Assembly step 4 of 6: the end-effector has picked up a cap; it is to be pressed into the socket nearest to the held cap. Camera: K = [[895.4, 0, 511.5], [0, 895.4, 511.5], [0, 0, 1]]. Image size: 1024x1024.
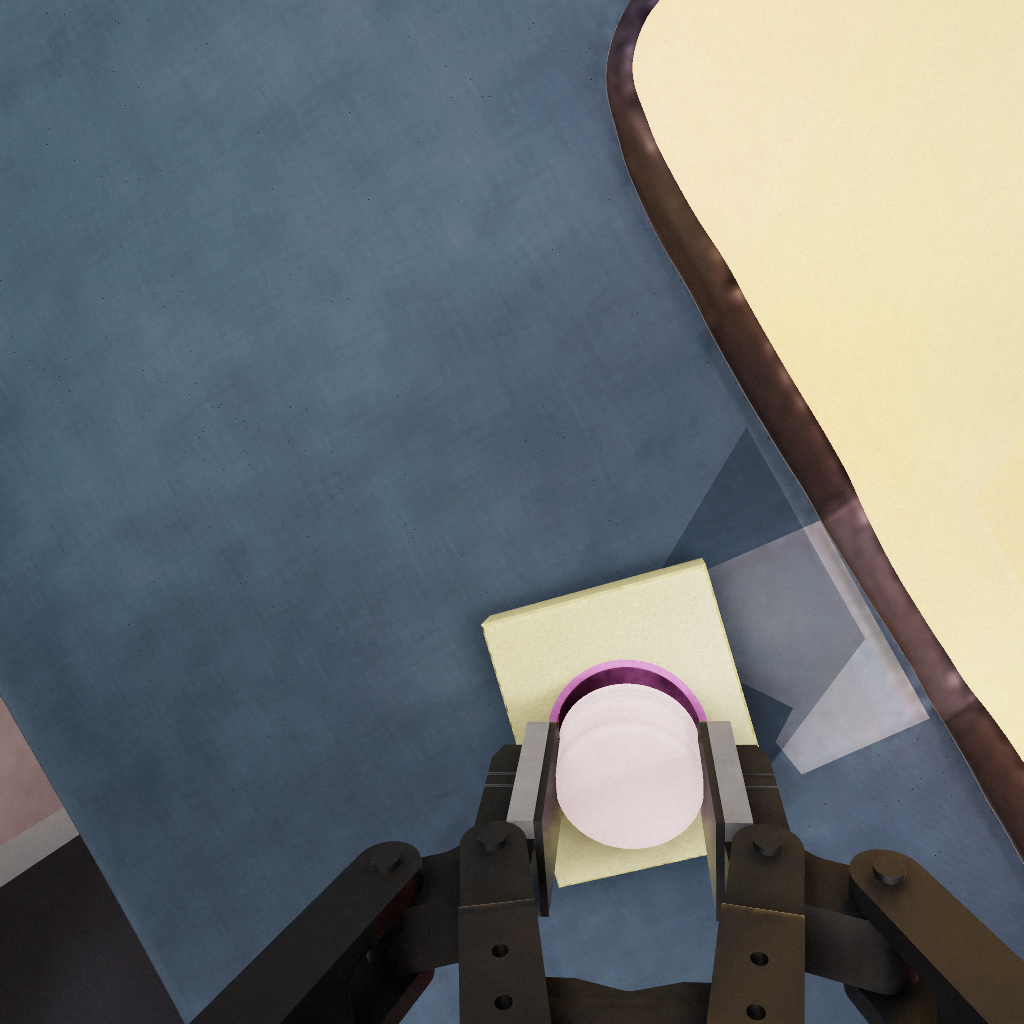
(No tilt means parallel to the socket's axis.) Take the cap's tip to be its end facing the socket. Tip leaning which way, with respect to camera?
Toward the camera.
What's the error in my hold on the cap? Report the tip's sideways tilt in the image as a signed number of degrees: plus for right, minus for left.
-2°
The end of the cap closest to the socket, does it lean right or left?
It leans left.
